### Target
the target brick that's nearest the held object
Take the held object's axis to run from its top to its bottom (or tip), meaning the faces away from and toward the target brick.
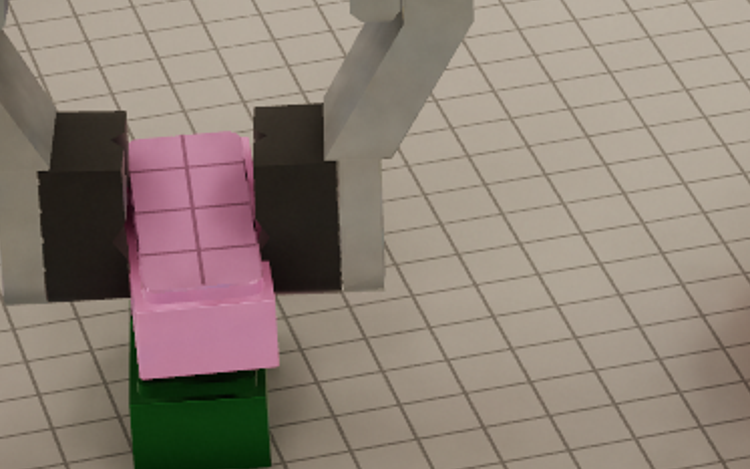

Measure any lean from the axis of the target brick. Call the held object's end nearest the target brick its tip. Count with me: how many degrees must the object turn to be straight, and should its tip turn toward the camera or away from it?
7 degrees, toward the camera.

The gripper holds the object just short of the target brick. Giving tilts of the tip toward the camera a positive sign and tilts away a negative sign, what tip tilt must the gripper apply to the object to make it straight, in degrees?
+7°

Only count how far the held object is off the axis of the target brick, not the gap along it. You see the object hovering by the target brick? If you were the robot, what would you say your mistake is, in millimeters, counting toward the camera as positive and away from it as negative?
+3 mm

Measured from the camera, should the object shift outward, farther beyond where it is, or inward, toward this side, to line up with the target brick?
Outward

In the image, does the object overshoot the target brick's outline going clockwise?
No.

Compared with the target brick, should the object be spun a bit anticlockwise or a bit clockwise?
clockwise

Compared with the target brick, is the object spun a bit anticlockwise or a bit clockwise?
anticlockwise

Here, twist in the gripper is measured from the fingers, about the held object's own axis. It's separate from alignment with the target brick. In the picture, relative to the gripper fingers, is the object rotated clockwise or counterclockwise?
It's rotated counterclockwise.

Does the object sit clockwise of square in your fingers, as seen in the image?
No

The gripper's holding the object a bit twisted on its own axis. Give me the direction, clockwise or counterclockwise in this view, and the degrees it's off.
Counterclockwise, 5°
